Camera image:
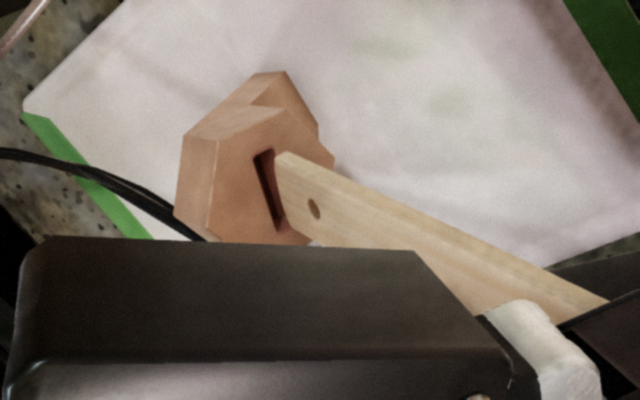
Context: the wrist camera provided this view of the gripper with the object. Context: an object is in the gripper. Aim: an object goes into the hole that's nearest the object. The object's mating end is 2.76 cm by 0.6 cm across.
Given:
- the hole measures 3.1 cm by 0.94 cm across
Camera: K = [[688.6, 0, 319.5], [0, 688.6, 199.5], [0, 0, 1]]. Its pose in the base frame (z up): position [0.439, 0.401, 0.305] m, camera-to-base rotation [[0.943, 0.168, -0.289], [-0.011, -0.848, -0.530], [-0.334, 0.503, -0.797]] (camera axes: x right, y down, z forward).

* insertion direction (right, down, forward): [-0.61, -0.15, 0.78]
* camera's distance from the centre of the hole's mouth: 25.0 cm
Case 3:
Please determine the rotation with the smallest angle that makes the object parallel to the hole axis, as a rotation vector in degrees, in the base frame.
[-4, 5, 5]
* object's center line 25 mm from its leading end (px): [325, 208]
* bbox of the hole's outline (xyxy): [251, 146, 296, 233]
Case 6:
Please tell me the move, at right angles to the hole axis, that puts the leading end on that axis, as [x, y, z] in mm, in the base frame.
[3.5, -4.9, -3.0]
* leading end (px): [284, 187]
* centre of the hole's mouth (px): [275, 190]
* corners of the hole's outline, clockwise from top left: [251, 157], [272, 146], [296, 222], [277, 233]
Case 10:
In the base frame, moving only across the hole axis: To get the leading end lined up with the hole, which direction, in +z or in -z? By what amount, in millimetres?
3 mm -z
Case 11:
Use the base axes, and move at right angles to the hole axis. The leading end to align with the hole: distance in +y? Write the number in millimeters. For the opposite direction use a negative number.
-5
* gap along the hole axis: 14 mm
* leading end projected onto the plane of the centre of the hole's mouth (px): [262, 181]
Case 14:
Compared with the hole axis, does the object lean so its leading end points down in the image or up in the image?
up
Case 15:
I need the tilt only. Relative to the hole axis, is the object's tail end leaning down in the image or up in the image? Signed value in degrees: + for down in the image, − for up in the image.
+7.9
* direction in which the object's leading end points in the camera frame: [-0.55, -0.28, 0.78]
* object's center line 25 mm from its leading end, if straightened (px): [329, 198]
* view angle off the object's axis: 35.4°
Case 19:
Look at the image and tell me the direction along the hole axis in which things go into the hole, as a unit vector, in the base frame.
[-0.82, -0.28, -0.50]
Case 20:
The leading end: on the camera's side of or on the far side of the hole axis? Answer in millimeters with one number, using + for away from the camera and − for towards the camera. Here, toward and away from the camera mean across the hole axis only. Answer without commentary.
-6
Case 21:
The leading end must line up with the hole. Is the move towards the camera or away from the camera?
away
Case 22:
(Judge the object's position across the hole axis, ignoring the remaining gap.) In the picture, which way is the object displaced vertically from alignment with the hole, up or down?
Up
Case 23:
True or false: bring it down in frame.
True
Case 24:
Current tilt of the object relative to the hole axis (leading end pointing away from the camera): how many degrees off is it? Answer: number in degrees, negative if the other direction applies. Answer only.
+0.9
